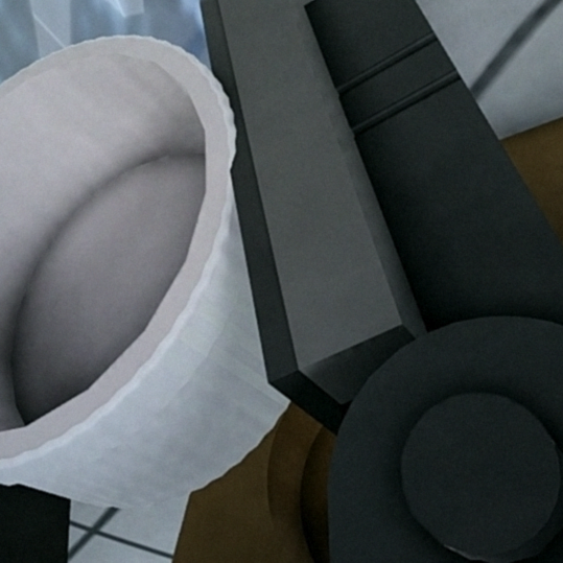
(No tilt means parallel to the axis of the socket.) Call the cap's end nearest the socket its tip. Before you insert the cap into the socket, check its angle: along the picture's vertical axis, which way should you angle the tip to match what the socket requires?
Down

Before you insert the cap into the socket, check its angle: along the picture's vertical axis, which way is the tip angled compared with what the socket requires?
Up

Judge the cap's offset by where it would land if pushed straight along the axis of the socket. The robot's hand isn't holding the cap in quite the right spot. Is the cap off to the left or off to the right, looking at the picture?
It's off to the left.

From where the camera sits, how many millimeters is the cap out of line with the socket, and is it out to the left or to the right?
2 mm, to the left

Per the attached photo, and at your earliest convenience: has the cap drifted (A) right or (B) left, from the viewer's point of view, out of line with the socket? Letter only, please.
B

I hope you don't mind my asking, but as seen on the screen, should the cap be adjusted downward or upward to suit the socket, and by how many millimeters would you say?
Upward, 2 mm

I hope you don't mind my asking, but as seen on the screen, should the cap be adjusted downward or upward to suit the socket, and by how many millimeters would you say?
Upward, 2 mm
